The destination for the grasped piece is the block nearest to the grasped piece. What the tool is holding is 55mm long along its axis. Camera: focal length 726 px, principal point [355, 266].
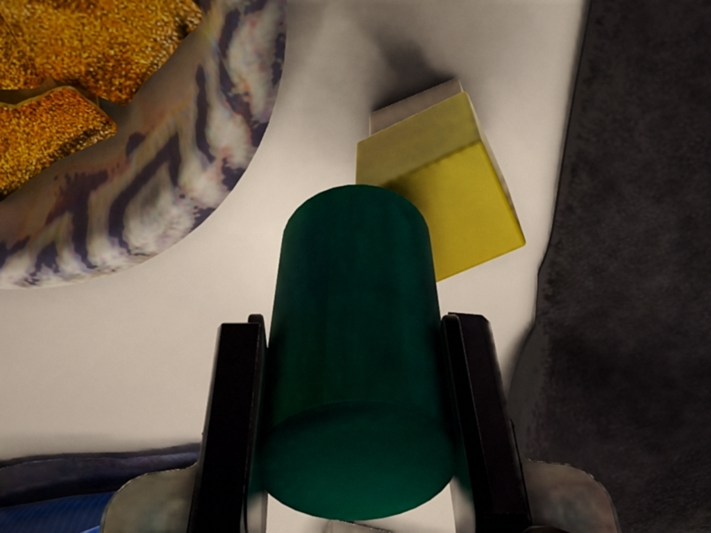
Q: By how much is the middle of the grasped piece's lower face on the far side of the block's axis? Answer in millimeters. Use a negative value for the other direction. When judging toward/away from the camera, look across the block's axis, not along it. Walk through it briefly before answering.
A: Leading end at [355, 243], block at [442, 223]
Gap along the axis ≈ 10.1 mm
Pushed straight on, it lands at [355, 219]
Its miss has a component of 15.8 px closer to the camera
Scale that way ≈ 3.92 px/mm
Offset = 15.8 / 3.92 = 4.0 mm
So: -4.0

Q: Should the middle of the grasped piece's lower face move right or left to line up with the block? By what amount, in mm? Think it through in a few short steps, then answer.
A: Leading end at [355, 243], block at [442, 223]
Gap along the axis ≈ 10.1 mm
Pushed straight on, it lands at [355, 219]
Its miss has a component of 86.2 px left
Scale that way ≈ 4.56 px/mm
Offset = 86.2 / 4.56 = 18.9 mm
So: 18.9 mm right

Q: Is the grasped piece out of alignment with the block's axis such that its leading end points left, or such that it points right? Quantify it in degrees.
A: 1° right
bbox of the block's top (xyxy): [352, 139, 527, 295]
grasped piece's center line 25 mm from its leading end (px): [357, 329]
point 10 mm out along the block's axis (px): [448, 247]
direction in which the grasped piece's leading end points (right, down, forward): [-0.01, -0.64, 0.76]
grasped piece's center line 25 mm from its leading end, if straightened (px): [358, 317]
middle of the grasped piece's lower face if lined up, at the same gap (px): [448, 247]
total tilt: 6°
